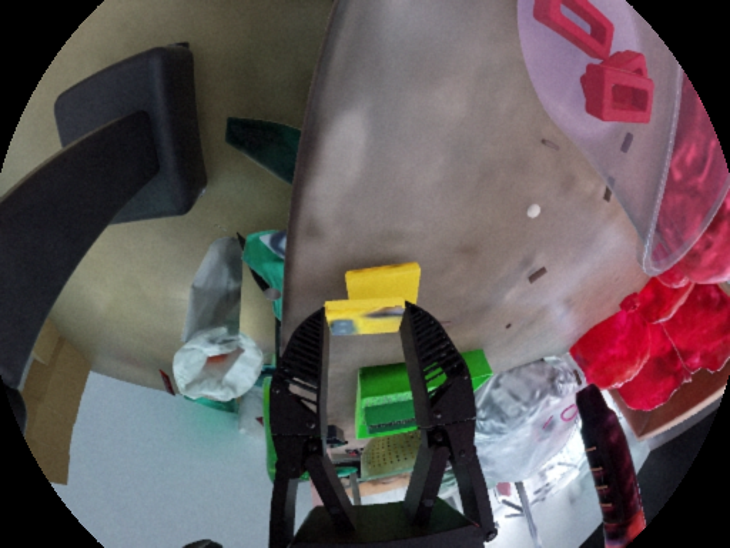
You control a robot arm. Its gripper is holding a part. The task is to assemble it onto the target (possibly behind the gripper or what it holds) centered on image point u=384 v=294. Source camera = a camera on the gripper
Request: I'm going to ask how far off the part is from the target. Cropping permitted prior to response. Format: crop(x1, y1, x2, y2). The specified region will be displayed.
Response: crop(280, 210, 470, 400)
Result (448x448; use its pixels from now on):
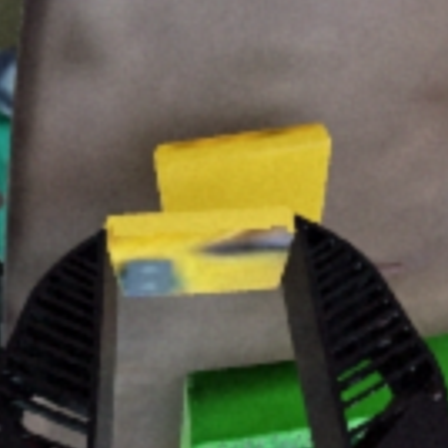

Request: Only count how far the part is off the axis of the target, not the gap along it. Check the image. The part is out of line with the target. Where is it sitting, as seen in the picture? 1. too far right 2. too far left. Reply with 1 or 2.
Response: 2

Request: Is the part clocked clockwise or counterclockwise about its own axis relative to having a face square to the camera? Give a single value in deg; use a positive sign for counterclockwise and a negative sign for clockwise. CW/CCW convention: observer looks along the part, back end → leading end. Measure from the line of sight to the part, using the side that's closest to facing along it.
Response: -1.6

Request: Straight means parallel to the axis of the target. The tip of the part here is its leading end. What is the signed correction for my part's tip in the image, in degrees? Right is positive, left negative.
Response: -5.6°

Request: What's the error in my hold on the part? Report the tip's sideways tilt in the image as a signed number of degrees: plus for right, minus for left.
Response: 5.6°

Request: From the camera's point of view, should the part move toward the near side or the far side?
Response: Toward the near side.

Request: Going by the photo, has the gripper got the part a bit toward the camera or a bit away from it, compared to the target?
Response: A bit away from the camera, 2.6 mm.

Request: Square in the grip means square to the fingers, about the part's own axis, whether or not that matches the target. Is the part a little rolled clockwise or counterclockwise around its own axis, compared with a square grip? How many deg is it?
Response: Clockwise, 0.2°

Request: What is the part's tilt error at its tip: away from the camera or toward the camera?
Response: The tip is off by 9.3° toward the camera.

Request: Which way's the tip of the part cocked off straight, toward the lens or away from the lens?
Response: Toward
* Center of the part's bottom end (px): [199, 242]
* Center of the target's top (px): [246, 200]
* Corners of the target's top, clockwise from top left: [155, 165], [333, 140], [321, 227], [169, 251]
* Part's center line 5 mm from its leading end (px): [200, 261]
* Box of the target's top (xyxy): [155, 140, 333, 251]
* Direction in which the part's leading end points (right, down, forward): [-0.06, -0.82, 0.57]
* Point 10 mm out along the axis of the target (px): [254, 233]
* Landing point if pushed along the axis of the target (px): [195, 217]
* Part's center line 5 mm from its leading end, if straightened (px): [202, 259]
